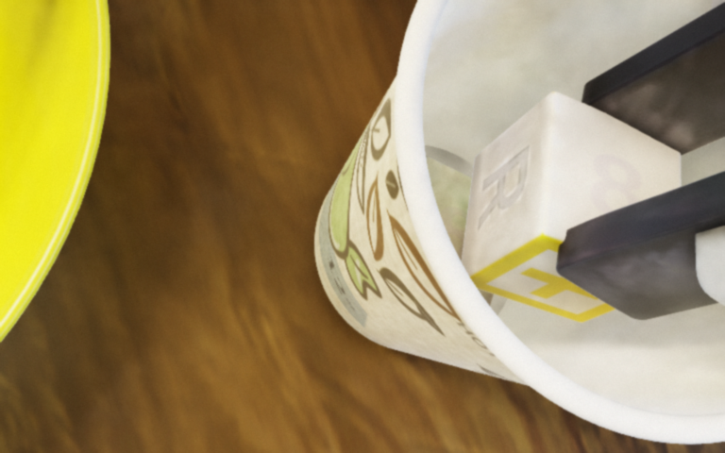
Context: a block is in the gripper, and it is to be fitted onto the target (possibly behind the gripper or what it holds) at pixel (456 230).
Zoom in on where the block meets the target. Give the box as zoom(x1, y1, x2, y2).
zoom(310, 83, 680, 453)
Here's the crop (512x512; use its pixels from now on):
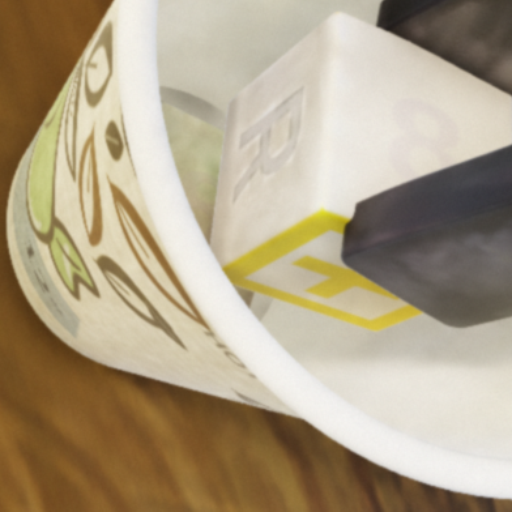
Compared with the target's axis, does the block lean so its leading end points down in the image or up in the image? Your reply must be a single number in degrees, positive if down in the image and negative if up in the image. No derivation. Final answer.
8
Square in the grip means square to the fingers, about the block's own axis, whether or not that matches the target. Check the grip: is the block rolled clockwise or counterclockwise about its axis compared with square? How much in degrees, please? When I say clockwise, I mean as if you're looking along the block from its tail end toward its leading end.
Counterclockwise, 6°
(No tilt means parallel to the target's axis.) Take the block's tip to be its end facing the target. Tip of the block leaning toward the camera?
Yes
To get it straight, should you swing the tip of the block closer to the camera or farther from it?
farther
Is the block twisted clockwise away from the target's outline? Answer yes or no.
No
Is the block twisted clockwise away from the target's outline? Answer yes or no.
No
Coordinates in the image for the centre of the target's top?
(203, 204)
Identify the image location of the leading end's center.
(300, 215)
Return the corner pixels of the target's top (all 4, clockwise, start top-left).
(157, 95), (299, 164), (250, 315), (100, 248)
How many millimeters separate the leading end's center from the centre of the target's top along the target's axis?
32.1 mm
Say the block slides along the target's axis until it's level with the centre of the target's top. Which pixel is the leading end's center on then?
(212, 243)
